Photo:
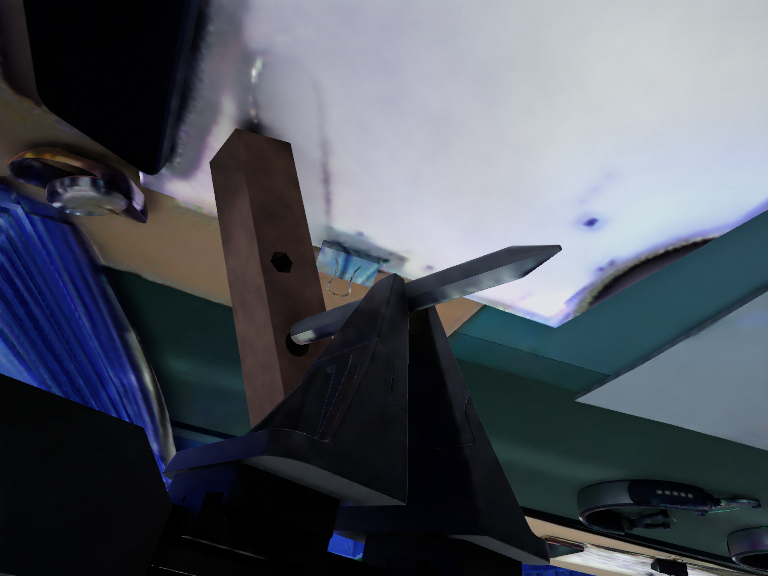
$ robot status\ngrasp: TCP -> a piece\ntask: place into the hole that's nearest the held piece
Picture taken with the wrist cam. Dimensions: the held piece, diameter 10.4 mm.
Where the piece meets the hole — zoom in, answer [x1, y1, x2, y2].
[270, 280, 370, 380]
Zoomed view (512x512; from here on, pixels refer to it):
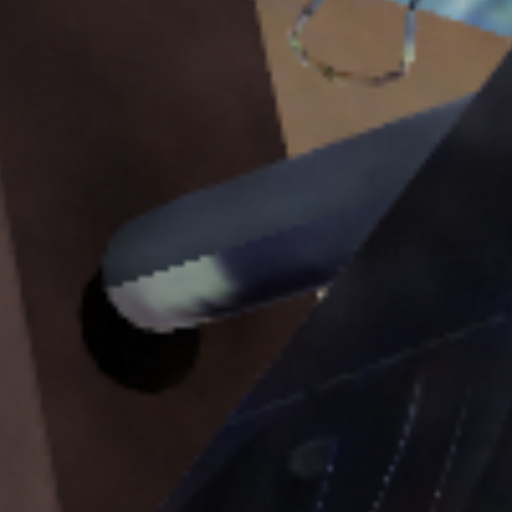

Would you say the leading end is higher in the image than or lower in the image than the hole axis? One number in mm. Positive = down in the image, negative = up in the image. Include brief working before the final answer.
Leading end at (147, 275), hole at (141, 325)
Gap along the axis ≈ 0.7 mm
Pushed straight in, it lands at (143, 277)
Its miss has a component of 40.6 px up in the image
Scale that way ≈ 12.24 px/mm
Offset = 40.6 / 12.24 = 3.3 mm
=> -3.3

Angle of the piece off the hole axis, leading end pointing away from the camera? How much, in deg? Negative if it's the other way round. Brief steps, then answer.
If it were straight, the piece would be seen about 37° from end-on
It's seen about 31° from end-on
Its tail end leans 37 - 31 = 6° towards the camera, so its leading end points away from the camera
=> 6

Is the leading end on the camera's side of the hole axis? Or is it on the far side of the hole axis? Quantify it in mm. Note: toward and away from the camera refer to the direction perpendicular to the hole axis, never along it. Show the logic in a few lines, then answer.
Leading end at (147, 275), hole at (141, 325)
Gap along the axis ≈ 0.7 mm
Pushed straight in, it lands at (143, 277)
Its miss has a component of 24.2 px away from the camera
Scale that way ≈ 10.07 px/mm
Offset = 24.2 / 10.07 = 2.4 mm
=> 2.4 mm to the far side

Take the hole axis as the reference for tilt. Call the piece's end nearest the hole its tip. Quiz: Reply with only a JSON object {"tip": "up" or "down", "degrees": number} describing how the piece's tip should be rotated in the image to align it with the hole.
{"tip": "down", "degrees": 6}

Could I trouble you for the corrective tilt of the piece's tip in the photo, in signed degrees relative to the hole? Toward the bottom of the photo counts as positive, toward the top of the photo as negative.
+6°
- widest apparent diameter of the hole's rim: 140 px
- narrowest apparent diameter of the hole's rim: 115 px
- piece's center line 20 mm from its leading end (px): (279, 231)
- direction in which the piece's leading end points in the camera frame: [-0.63, 0.24, 0.74]
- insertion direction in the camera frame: [-0.65, 0.36, 0.67]
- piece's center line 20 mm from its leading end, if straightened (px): (287, 199)
